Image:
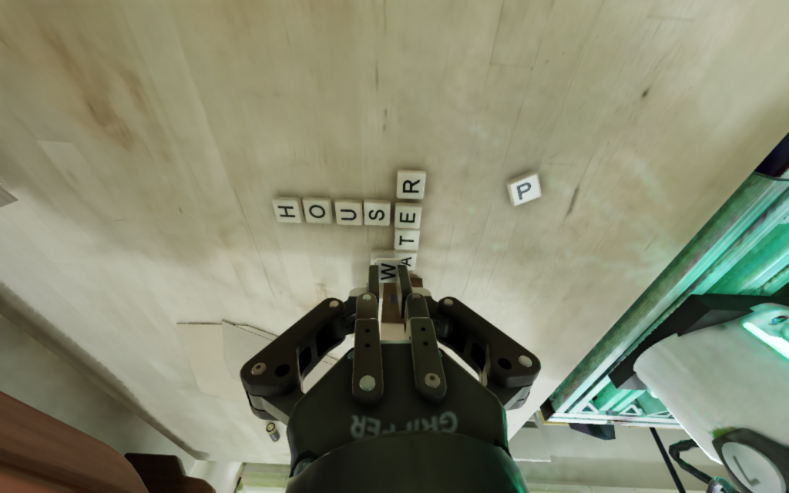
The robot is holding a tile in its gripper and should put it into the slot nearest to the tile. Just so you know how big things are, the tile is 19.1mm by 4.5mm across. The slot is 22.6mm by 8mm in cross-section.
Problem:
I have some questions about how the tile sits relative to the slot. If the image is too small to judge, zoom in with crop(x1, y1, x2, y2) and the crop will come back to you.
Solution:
crop(320, 210, 440, 330)
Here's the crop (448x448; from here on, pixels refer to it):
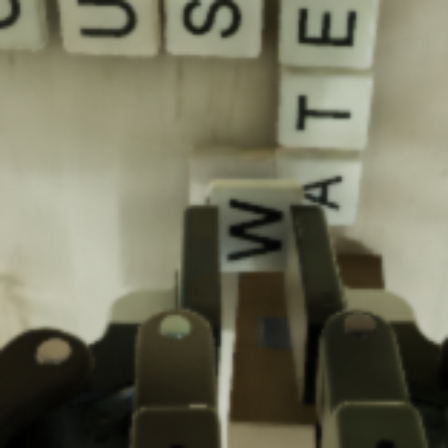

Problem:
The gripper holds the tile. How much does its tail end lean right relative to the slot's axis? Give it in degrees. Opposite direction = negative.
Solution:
-1

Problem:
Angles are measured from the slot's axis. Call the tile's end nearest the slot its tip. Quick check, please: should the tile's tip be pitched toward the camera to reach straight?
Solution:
No

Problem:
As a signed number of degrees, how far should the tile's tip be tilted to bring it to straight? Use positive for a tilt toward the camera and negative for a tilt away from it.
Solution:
-16°

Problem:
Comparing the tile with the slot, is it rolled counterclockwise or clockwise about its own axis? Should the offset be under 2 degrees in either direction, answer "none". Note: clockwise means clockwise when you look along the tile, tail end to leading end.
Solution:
counterclockwise

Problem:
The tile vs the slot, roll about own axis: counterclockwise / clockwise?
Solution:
counterclockwise
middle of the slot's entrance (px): (313, 334)
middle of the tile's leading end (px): (253, 267)
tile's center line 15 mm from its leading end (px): (256, 201)
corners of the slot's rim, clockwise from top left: (263, 317), (364, 322), (366, 350), (261, 345)
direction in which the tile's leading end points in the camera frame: [-0.04, 0.94, 0.34]
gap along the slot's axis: 1.70 cm
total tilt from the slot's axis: 16 degrees
